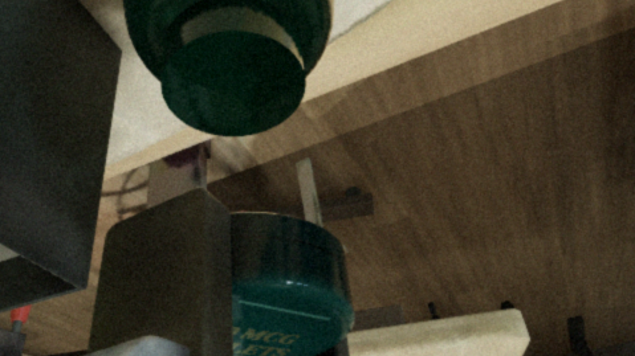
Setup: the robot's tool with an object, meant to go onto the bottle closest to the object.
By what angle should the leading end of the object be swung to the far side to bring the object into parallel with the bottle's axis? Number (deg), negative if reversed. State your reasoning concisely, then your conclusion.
If it were straight, the object would be seen about 62° from end-on
It's seen about 62° from end-on
Its rear end leans 62 - 62 = 0°
=> 0

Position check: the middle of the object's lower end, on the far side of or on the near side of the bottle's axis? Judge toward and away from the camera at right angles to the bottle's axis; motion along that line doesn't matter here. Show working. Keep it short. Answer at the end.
Leading end at (243, 266), bottle at (234, 89)
Gap along the axis ≈ 34.2 mm
Pushed straight on, it lands at (237, 135)
Its miss has a component of 46.7 px to the far side
Scale that way ≈ 3.12 px/mm
Offset = 46.7 / 3.12 = 15.0 mm
=> far side

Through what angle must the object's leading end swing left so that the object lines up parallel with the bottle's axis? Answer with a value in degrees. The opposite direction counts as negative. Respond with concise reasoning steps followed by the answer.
Leading end at (243, 266)
10 mm back along its center line: (245, 315)
If it were straight, that would be at (246, 315)
The difference has a component of 0.0 px left
At about 5.43 px/mm, that's 0.0 / 5.43 = 0.0 mm
Its rear end leans asin(0.0 / 10) = 0° that way
=> 0
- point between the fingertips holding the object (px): (237, 263)
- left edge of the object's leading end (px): (140, 272)
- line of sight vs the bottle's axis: 44 deg
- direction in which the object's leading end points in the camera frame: [-0.08, -0.79, 0.61]
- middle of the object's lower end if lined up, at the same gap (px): (239, 226)
